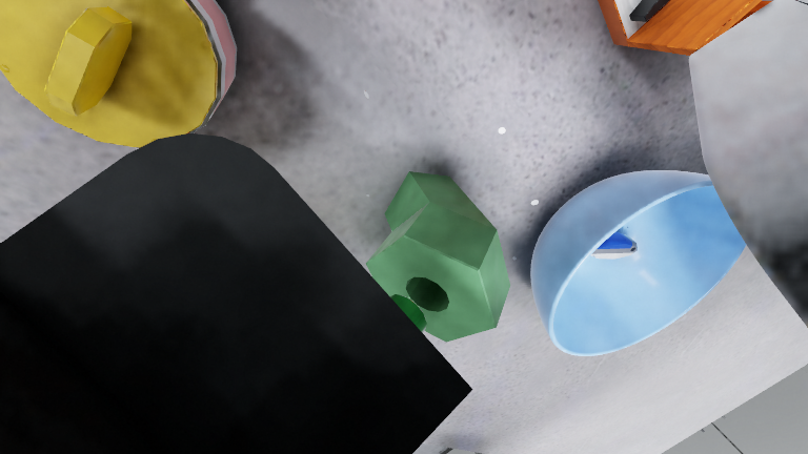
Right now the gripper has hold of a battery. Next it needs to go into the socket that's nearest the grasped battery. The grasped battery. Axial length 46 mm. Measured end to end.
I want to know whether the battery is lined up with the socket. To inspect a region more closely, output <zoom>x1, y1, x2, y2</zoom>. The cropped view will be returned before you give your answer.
<zoom>350, 180, 520, 350</zoom>
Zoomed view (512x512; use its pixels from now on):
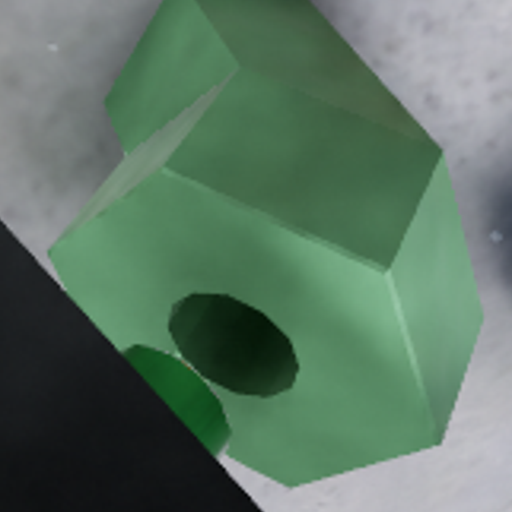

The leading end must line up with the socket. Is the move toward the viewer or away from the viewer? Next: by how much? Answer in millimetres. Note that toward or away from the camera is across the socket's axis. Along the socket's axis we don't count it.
Away, 11.2 mm

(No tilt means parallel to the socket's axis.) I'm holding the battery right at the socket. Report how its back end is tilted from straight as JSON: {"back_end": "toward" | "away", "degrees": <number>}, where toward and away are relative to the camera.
{"back_end": "away", "degrees": 5}

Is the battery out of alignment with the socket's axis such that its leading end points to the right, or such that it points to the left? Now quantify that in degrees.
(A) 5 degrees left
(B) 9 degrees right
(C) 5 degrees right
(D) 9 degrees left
B

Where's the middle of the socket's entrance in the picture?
[231, 346]

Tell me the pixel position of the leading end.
[178, 393]

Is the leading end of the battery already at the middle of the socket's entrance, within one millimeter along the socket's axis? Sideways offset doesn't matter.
No

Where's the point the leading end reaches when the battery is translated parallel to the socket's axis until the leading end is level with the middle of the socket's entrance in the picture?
[239, 291]
